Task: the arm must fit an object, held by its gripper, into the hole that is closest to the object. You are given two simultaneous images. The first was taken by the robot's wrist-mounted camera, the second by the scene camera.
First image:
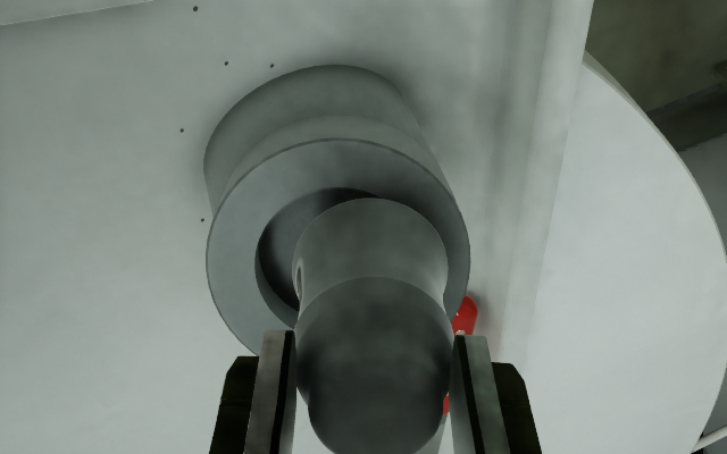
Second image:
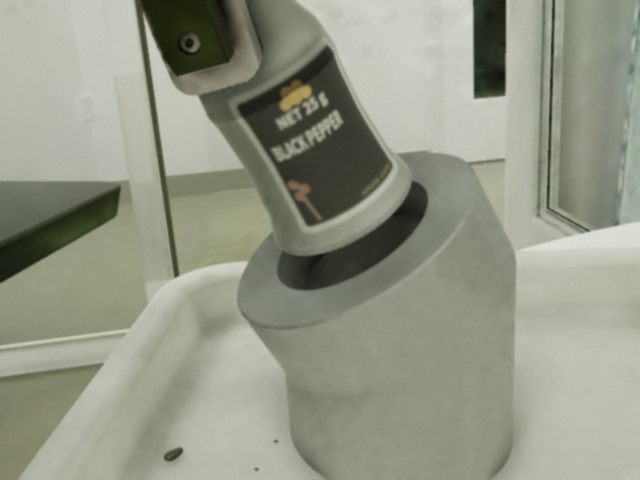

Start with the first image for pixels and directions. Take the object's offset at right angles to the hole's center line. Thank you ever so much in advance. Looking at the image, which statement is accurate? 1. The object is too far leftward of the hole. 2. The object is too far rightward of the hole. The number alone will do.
2
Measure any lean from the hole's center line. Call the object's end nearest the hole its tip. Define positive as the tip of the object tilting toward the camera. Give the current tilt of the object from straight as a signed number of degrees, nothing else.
2
